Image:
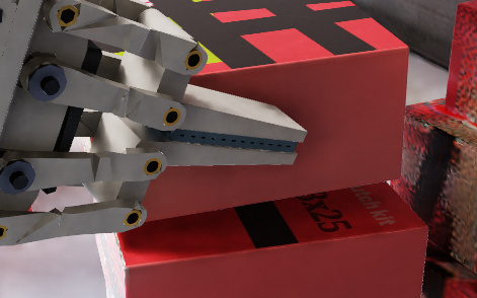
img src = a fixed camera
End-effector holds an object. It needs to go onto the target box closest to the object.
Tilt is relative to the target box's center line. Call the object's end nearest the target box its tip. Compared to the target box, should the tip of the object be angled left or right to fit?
Left.

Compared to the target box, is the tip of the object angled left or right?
Right.

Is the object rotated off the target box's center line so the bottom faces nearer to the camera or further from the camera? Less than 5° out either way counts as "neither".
neither

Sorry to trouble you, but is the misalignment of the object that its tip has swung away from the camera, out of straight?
Yes

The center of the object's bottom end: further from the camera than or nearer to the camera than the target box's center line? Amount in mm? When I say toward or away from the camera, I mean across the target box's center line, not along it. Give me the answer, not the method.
Further, 13.6 mm

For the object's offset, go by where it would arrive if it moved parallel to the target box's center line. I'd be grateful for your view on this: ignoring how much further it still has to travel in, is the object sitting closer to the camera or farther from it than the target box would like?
farther

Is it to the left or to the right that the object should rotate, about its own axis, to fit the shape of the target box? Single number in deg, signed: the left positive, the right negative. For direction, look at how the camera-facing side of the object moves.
1

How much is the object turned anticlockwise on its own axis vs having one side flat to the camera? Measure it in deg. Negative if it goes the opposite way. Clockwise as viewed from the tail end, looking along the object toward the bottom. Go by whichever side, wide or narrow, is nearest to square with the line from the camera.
13
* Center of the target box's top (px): [242, 178]
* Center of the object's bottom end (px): [219, 139]
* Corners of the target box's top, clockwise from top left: [87, 138], [327, 115], [431, 226], [123, 267]
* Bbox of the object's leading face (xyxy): [68, 73, 401, 230]
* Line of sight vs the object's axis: 64°
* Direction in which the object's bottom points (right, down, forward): [0.03, 0.88, 0.48]
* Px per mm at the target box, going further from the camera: 1.0
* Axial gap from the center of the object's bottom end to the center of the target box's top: 12.3 mm
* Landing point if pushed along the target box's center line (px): [219, 164]
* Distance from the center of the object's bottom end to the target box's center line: 16.9 mm
